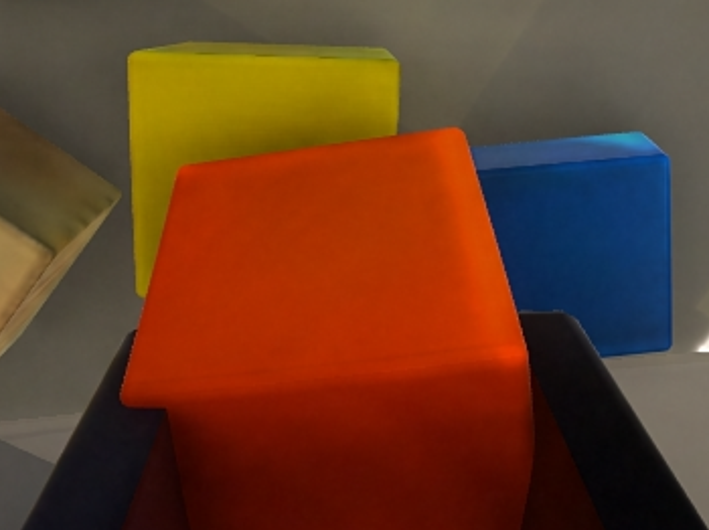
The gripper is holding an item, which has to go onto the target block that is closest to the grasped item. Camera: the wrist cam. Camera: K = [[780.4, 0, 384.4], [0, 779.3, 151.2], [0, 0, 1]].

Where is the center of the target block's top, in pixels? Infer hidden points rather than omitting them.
(262, 185)
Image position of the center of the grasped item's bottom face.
(345, 256)
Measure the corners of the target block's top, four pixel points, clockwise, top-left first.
(124, 50), (401, 61), (389, 309), (131, 302)
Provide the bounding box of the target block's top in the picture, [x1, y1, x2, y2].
[124, 50, 401, 309]
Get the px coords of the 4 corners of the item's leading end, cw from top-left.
(175, 161), (465, 120), (487, 336), (248, 365)
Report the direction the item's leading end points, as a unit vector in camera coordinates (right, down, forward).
[-0.03, -0.55, 0.83]
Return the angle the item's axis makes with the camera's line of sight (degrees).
41 deg
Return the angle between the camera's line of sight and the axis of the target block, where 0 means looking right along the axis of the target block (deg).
16 deg
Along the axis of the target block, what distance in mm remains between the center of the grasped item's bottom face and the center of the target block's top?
7 mm
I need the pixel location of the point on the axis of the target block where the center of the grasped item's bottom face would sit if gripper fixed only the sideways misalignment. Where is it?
(254, 203)
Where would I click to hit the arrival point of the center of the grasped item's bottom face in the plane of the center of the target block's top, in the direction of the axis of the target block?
(346, 235)
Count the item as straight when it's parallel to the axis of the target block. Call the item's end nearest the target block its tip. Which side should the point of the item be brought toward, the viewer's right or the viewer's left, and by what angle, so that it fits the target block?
The viewer's right, 4°
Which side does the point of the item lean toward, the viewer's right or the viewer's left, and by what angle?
The viewer's left, 4°
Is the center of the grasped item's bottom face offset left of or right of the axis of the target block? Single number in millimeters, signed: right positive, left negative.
11
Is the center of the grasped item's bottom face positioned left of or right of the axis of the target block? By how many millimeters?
Right, 11 mm
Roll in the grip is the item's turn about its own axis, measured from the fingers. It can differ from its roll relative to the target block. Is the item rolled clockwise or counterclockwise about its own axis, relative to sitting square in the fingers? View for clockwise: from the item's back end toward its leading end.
Counterclockwise
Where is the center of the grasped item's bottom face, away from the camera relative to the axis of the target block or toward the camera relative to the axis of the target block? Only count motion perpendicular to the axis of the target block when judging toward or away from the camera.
Away
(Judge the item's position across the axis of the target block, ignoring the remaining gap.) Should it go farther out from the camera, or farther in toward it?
Farther in toward the camera, 4 mm.
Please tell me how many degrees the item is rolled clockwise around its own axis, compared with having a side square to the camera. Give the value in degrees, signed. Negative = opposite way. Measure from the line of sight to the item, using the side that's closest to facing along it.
-11
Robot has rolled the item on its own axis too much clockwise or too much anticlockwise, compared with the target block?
anticlockwise
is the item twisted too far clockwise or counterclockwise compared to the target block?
counterclockwise
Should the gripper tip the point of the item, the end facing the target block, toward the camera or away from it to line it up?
Away from it
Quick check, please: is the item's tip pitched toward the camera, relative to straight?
Yes
